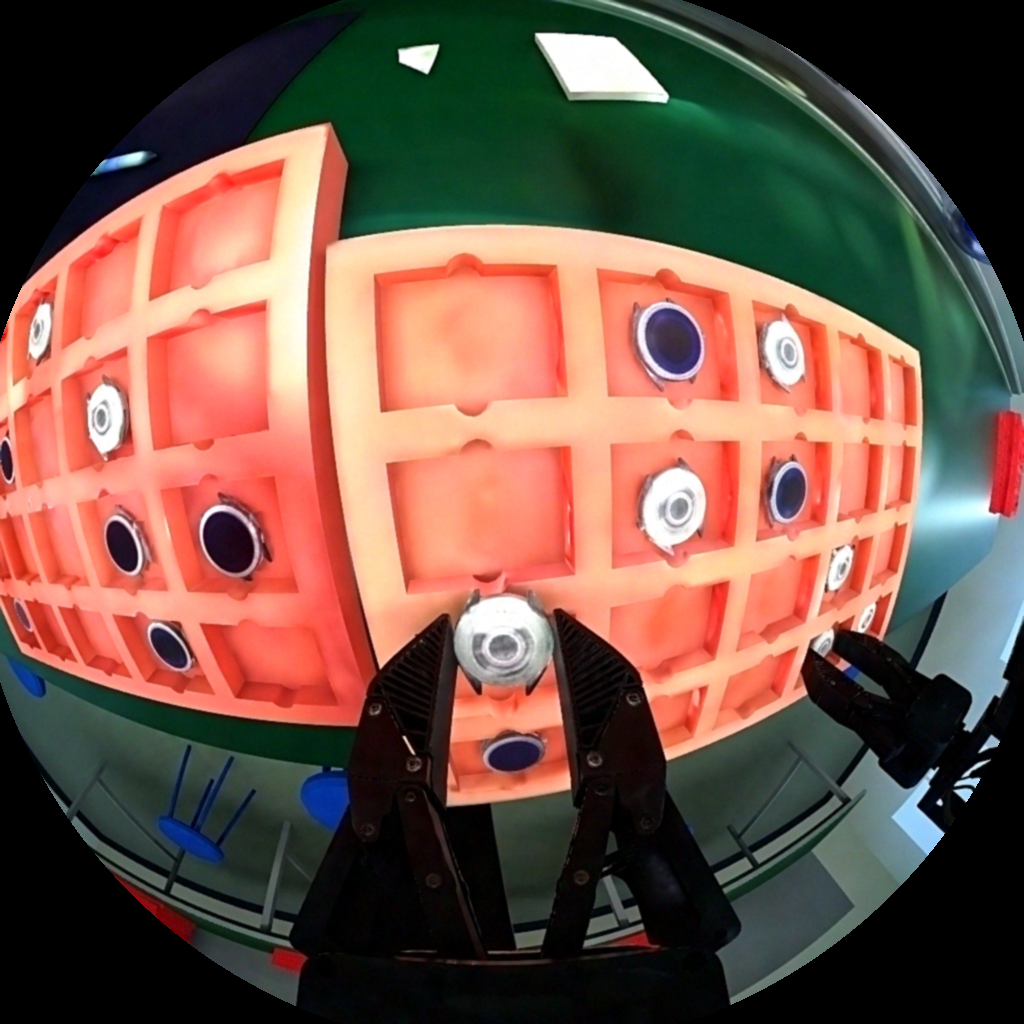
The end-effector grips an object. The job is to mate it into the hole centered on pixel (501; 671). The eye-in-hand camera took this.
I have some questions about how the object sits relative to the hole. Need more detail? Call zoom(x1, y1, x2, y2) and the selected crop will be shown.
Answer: zoom(320, 420, 690, 790)
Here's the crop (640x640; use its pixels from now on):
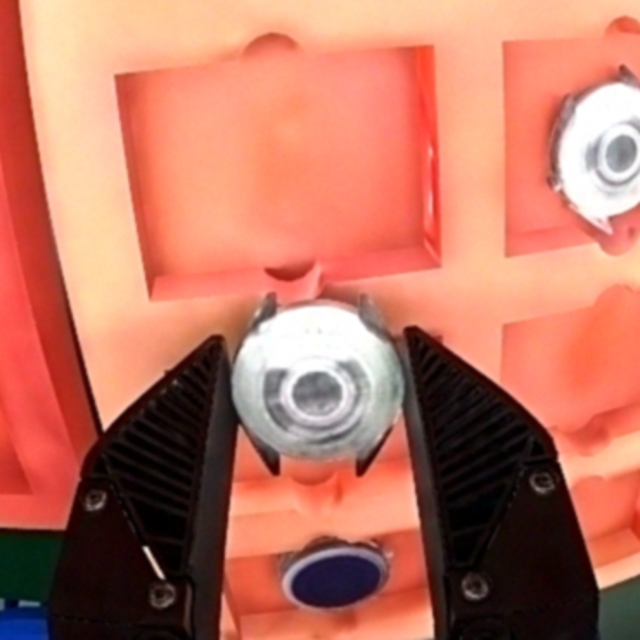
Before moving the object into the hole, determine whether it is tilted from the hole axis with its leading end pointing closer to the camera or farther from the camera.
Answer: farther
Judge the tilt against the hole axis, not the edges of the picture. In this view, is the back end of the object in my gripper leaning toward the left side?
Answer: Yes
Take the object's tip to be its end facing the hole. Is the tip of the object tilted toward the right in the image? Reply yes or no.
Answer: yes
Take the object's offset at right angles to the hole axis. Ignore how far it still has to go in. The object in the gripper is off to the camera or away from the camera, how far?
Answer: To the camera, 33.5 mm.
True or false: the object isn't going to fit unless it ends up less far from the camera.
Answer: False
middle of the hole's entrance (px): (314, 435)
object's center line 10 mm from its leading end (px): (317, 393)
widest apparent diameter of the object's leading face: 167 px
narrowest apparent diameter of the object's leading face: 150 px
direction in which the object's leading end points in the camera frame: [-0.01, -0.06, 1.00]
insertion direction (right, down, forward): [-0.16, -0.25, 0.95]
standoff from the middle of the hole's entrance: 18.0 mm
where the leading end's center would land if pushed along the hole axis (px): (308, 340)
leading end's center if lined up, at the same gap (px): (323, 475)
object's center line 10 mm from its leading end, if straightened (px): (324, 400)
